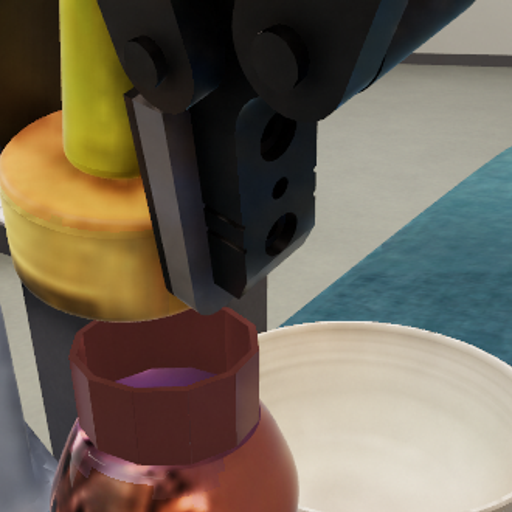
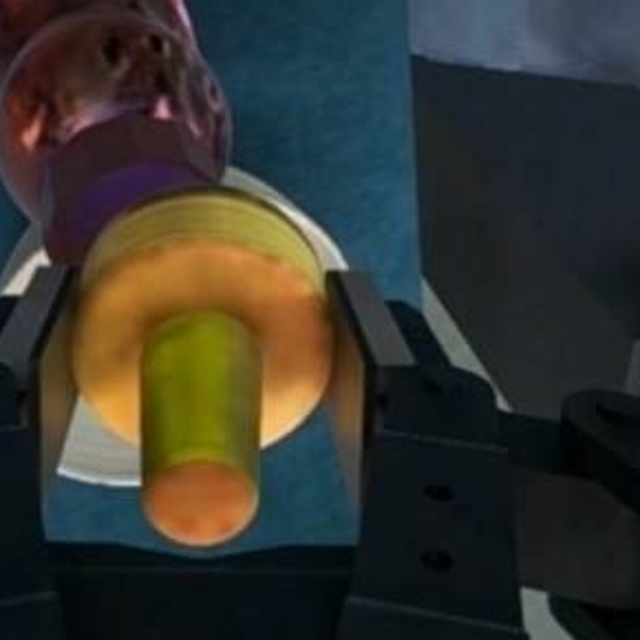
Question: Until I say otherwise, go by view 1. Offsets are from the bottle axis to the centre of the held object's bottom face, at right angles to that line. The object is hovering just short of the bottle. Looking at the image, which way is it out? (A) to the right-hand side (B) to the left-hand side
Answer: B

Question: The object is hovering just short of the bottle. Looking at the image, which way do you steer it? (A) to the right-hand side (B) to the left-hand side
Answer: A

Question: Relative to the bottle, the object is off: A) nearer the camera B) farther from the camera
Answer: B

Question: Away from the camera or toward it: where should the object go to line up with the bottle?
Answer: Toward it

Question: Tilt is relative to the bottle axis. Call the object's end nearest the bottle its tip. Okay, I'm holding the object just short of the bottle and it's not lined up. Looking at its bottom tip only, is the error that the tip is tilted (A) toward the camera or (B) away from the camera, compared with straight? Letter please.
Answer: B

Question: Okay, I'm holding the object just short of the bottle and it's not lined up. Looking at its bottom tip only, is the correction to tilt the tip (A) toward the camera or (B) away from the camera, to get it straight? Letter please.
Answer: A

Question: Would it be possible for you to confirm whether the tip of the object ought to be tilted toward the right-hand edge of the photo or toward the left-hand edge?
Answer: It ought to be tilted toward the right-hand edge.
